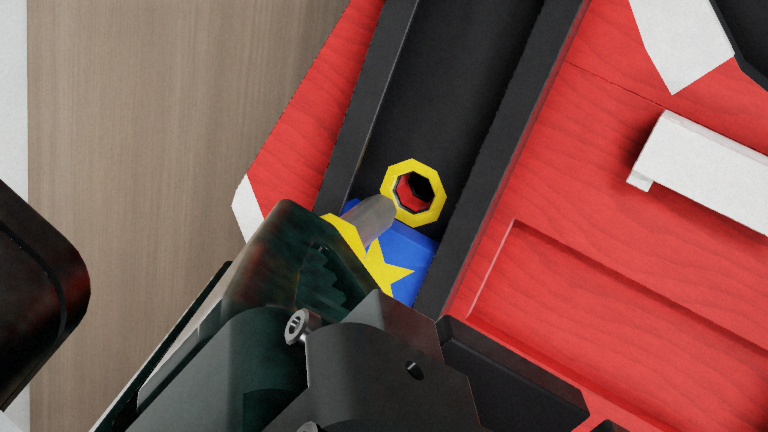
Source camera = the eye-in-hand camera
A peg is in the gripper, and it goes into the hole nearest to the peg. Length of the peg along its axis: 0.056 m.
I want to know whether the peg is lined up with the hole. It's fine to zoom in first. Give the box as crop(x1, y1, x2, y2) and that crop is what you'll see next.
crop(300, 130, 430, 260)
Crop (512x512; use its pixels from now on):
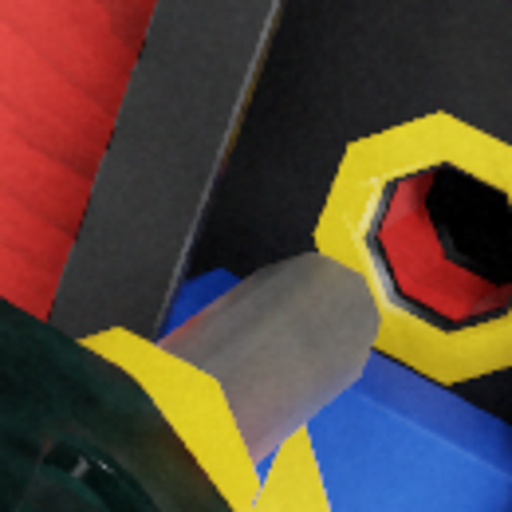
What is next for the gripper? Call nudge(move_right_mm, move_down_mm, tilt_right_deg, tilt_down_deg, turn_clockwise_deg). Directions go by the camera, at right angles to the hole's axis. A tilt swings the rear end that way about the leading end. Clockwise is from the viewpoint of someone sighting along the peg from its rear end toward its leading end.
nudge(4.3, -1.8, -1, -1, 0)
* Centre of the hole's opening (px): (444, 249)
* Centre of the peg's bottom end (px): (328, 308)
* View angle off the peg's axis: 30 degrees
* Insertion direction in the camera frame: [0.41, -0.30, 0.86]
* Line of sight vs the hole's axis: 28 degrees
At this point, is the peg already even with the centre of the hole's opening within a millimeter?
No
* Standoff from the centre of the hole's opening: 9.7 mm
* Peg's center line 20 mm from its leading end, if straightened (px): (195, 403)
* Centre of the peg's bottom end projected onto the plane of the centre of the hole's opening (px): (385, 267)
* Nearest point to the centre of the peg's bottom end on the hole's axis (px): (388, 290)
